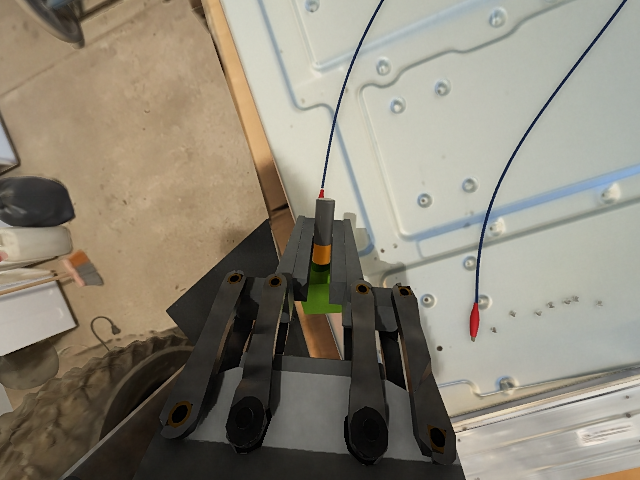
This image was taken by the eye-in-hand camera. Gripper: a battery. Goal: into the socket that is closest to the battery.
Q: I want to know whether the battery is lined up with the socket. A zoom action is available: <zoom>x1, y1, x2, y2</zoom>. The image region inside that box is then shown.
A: <zoom>290, 200, 390, 300</zoom>
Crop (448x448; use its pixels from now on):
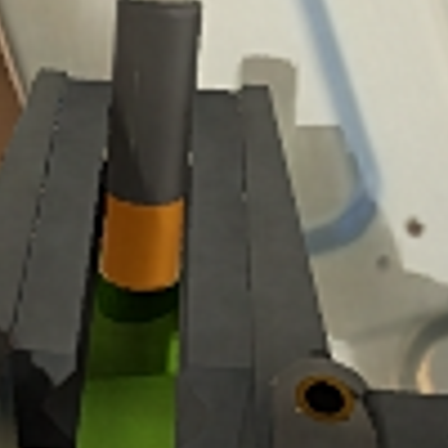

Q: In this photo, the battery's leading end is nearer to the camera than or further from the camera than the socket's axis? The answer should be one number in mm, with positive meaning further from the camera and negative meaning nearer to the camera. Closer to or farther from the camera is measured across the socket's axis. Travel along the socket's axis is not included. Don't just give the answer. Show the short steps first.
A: Leading end at [139, 280], socket at [139, 290]
Gap along the axis ≈ 2.7 mm
Pushed straight in, it lands at [141, 291]
Its miss has a component of 1.6 px nearer to the camera
Scale that way ≈ 3.76 px/mm
Offset = 1.6 / 3.76 = 0.4 mm
Final answer: -0.4

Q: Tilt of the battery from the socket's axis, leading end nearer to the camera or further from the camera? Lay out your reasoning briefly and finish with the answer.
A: If it were straight, the battery would be seen about 49° from end-on
It's seen about 63° from end-on
Its back end leans 63 - 49 = 14° further from the camera, so its leading end points nearer to the camera
Final answer: nearer

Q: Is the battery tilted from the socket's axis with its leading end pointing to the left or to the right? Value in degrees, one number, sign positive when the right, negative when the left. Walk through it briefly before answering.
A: Leading end at [139, 280]
30 mm back along its center line: [151, 119]
If it were straight, that would be at [111, 140]
The difference has a component of 44.5 px to the right
At about 6.17 px/mm, that's 44.5 / 6.17 = 7.2 mm
Its back end leans asin(7.2 / 30) = 14° that way, so its leading end points to the left
Final answer: -14

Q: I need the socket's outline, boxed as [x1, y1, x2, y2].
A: [93, 259, 185, 324]

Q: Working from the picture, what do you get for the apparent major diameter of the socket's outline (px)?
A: 94 px

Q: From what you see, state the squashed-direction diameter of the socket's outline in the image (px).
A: 63 px

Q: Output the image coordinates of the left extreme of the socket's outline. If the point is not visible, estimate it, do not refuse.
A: [93, 299]

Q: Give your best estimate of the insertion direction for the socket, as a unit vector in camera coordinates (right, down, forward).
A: [0.15, 0.80, 0.57]

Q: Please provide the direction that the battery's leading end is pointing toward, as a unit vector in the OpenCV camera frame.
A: [-0.06, 0.93, 0.36]
